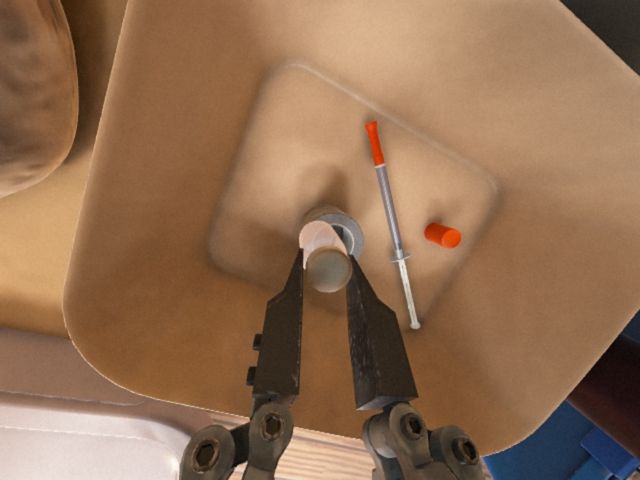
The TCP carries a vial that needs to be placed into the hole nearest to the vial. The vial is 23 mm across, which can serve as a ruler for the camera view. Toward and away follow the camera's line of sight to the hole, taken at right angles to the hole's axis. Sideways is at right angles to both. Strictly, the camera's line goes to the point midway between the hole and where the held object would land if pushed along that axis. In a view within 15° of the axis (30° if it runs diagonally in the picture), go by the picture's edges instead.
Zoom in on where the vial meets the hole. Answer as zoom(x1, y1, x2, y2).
zoom(230, 170, 370, 310)
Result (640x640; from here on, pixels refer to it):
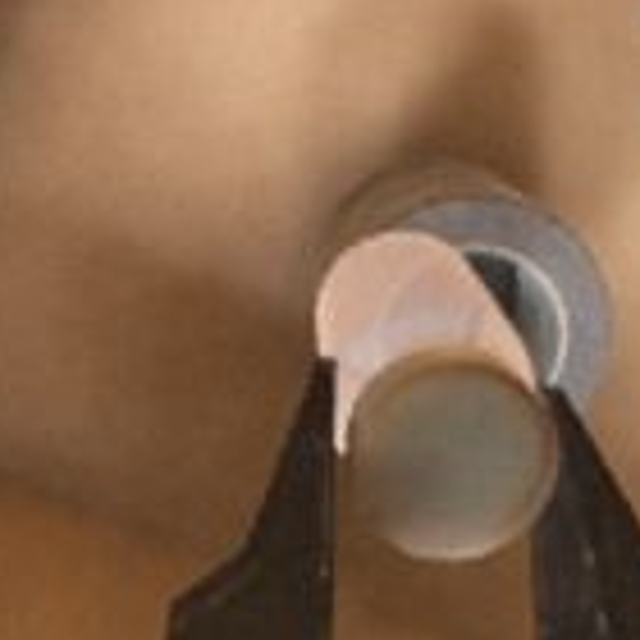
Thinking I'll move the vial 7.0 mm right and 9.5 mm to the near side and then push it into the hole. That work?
Not yet. That move goes the wrong way. Move the vial 7.0 mm right and 9.5 mm to the far side. Then slide it straight in.
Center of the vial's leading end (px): (399, 310)
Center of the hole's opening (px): (471, 341)
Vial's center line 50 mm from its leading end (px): (452, 459)
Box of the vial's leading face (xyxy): [317, 229, 480, 386]
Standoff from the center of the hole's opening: 1.3 mm
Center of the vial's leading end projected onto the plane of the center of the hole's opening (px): (398, 307)
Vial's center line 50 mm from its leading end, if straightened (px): (460, 453)
